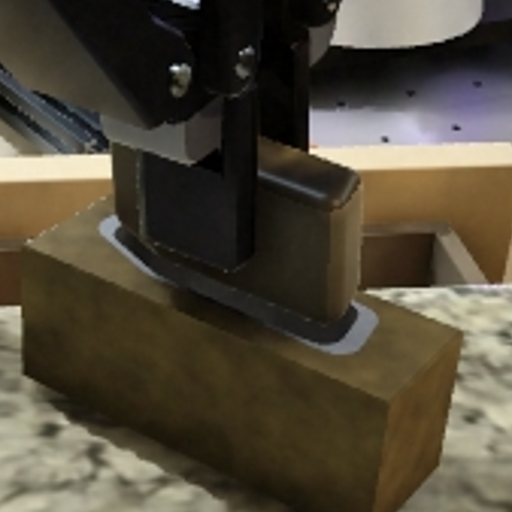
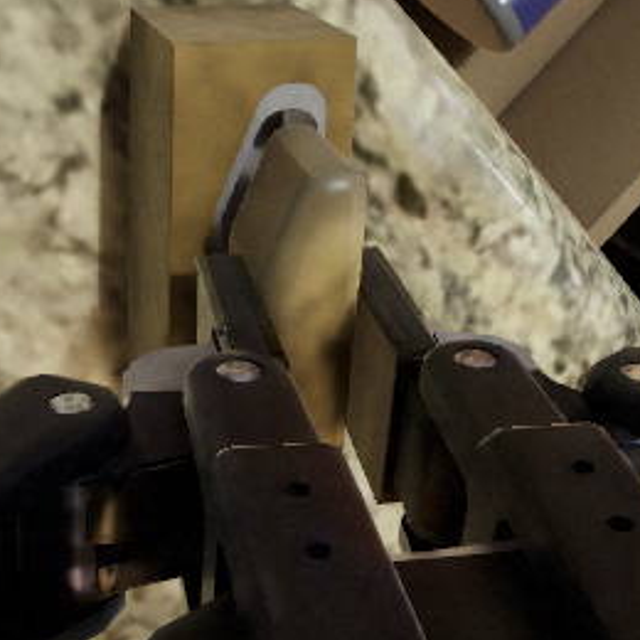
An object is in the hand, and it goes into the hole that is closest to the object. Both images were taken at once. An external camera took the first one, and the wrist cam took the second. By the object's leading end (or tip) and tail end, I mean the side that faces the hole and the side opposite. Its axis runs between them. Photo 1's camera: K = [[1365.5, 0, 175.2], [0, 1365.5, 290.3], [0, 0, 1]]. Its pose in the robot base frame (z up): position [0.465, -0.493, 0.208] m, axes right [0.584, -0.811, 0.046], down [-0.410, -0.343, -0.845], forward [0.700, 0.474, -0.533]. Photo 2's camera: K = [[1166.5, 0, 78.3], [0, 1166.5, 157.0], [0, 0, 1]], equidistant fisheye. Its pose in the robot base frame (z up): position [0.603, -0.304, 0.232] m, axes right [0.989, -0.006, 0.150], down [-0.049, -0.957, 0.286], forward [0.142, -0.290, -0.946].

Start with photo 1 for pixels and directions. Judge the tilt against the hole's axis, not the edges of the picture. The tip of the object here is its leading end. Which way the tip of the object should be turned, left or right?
It should be turned to the left.
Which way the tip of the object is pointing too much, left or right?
It points too much to the right.
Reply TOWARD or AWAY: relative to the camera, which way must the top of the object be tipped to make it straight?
AWAY
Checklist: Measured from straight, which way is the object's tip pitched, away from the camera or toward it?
The tip is pitched 6° away from the camera.
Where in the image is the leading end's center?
[226, 266]
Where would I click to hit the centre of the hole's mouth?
[224, 278]
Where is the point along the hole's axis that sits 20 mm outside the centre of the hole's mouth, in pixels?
[231, 187]
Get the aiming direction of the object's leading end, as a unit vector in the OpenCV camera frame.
[0.04, 0.79, 0.61]
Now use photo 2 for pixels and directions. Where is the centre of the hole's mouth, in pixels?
[262, 282]
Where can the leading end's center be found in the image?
[266, 291]
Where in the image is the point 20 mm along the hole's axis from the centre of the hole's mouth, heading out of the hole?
[303, 336]
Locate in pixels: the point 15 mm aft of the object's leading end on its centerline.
[284, 332]
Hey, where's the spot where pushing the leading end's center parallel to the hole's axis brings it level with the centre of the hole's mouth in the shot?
[260, 284]
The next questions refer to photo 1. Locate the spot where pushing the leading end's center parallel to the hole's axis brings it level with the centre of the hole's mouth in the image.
[225, 279]
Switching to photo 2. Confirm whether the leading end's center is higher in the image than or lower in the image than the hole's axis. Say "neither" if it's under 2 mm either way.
neither
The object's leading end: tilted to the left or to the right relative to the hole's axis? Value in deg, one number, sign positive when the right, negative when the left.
7
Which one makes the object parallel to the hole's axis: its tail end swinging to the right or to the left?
Right
